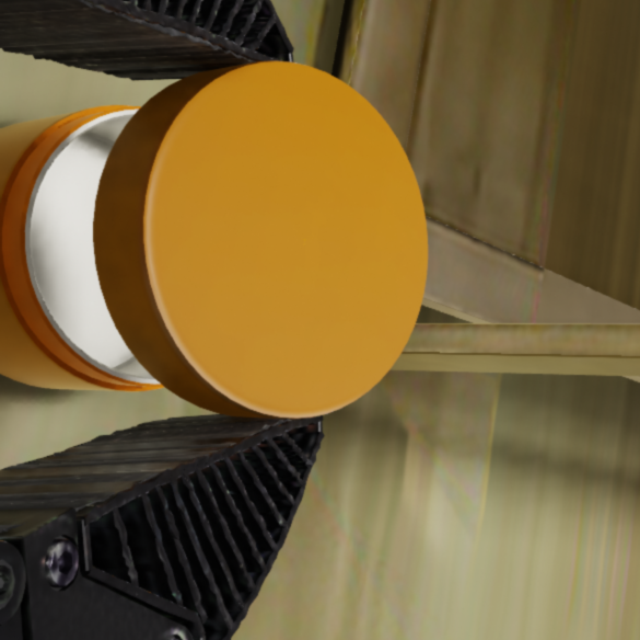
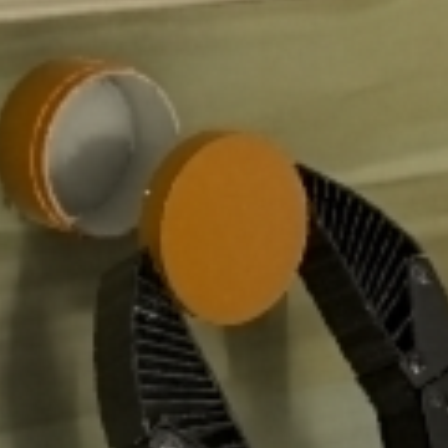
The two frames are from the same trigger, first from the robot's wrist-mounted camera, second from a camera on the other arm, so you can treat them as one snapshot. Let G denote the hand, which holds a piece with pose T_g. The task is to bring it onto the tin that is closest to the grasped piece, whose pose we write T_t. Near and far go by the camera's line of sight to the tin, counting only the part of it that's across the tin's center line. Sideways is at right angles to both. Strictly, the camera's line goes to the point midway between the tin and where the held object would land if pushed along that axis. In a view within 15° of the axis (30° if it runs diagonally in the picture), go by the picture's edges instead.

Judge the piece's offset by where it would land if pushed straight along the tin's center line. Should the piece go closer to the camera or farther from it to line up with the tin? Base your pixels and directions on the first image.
Farther

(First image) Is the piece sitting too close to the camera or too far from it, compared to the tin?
Too close

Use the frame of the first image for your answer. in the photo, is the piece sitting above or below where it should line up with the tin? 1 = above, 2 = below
2

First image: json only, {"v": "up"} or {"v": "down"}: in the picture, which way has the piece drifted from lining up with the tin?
{"v": "down"}

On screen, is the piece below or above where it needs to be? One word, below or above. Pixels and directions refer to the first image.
below
